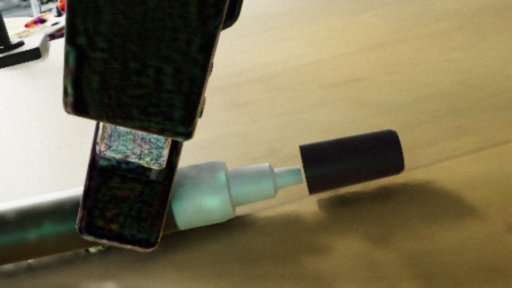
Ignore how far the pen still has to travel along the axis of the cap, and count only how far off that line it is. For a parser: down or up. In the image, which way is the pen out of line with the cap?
down

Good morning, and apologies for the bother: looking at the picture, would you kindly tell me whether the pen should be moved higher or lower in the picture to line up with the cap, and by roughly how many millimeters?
Higher, by 0.9 mm

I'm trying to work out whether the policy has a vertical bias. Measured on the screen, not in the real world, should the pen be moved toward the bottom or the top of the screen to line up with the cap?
Top
